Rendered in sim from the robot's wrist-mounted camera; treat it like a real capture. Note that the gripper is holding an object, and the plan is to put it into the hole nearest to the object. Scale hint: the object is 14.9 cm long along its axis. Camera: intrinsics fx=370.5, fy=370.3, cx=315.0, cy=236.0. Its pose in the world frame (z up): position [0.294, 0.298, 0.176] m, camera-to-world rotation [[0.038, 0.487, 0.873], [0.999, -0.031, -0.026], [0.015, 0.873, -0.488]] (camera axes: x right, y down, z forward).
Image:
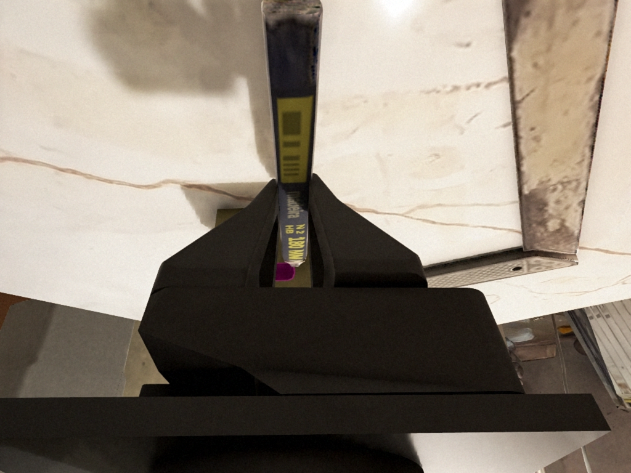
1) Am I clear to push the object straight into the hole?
No. Swing the object's tail end 4° left and 4° farther from the camera, pivoting on its leading end. Shift the object 9.2 mm left and 2.5 mm farther from the camera. Then slide it straight in.

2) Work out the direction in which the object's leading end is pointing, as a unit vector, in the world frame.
[1.00, -0.08, -0.04]

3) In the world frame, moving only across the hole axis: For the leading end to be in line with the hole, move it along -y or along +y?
-y

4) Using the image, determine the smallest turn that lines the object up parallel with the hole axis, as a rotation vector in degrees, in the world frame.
[0, -3, 5]

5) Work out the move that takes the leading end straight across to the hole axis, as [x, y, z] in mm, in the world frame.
[0.0, -9.6, -0.2]
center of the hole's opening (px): (280, 271)
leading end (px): (295, 265)
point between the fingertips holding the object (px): (293, 189)
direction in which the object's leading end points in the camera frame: [-0.05, 0.45, 0.89]
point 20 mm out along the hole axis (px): (275, 257)
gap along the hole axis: 8.2 mm
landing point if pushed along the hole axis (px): (296, 271)
